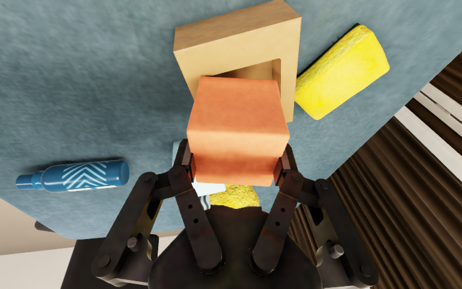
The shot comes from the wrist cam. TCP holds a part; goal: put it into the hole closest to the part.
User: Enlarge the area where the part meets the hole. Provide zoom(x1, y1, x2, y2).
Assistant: zoom(130, 30, 320, 220)
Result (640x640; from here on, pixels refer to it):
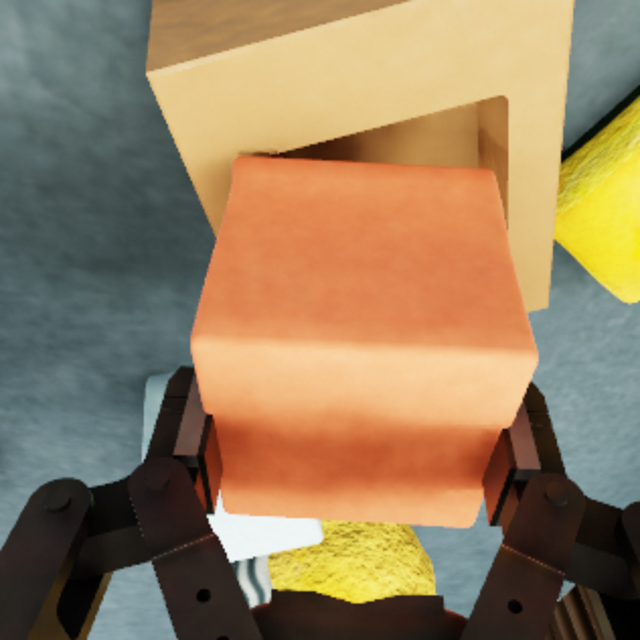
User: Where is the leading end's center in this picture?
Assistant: (356,262)
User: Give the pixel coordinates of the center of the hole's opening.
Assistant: (391,236)
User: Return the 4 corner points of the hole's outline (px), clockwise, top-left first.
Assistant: (241,162), (509,92), (506,292), (304,341)
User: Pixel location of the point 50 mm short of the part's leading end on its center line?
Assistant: (355,387)
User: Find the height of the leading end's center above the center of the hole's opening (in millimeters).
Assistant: 7.5 mm
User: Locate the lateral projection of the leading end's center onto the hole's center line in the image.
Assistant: (396,251)
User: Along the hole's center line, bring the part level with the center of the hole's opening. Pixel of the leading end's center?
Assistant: (353,247)
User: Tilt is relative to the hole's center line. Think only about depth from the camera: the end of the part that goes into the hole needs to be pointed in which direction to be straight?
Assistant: Toward the camera
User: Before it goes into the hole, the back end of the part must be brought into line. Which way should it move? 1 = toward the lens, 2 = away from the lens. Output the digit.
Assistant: 2
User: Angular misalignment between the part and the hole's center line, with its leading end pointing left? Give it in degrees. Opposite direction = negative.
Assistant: -9
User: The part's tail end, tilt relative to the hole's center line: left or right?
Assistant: left
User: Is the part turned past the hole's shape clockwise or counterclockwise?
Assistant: clockwise
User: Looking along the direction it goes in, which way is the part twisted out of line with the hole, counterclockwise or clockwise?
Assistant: It's twisted 13° clockwise out of line.
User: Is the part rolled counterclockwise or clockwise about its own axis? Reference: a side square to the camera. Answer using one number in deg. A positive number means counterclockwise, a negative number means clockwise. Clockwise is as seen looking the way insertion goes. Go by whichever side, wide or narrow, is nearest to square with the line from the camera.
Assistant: -3
